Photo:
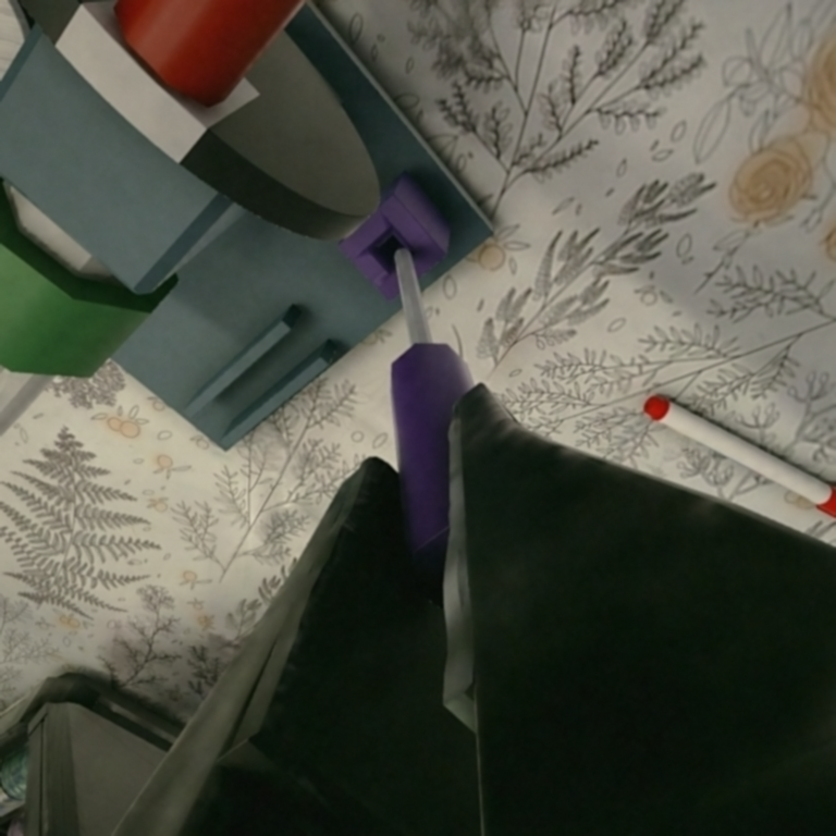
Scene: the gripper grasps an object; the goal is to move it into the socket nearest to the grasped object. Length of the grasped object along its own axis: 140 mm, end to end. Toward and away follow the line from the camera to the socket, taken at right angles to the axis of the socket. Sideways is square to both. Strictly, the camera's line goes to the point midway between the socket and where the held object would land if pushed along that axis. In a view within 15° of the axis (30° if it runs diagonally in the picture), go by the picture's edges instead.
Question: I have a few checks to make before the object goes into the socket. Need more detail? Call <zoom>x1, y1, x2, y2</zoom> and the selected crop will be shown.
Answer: <zoom>340, 200, 460, 320</zoom>
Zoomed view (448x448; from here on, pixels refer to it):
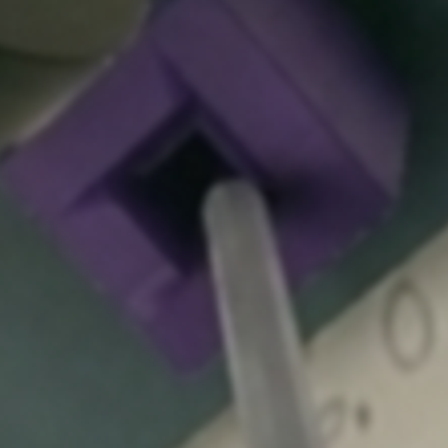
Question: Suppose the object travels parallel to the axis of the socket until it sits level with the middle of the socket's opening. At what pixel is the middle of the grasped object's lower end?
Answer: (235, 194)
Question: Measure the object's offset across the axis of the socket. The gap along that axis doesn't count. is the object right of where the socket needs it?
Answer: yes
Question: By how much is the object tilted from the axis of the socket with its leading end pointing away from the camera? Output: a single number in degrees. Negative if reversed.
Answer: 5
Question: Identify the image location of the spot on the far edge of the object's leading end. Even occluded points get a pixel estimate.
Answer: (223, 227)
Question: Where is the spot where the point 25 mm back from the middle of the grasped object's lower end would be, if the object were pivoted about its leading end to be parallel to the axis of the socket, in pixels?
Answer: (198, 306)
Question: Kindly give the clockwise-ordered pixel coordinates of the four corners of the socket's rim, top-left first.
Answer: (104, 181), (195, 98), (281, 196), (190, 275)
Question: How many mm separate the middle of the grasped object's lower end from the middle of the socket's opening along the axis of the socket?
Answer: 1.8 mm
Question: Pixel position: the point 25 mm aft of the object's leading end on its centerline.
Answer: (253, 298)
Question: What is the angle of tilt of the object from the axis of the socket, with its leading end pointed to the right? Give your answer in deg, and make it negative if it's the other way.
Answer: -9
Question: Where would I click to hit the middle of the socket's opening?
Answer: (193, 188)
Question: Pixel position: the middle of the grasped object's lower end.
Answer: (232, 201)
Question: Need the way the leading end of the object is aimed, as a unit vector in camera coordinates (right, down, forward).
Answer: [-0.09, -0.53, 0.84]
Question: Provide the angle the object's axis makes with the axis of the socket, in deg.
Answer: 10°
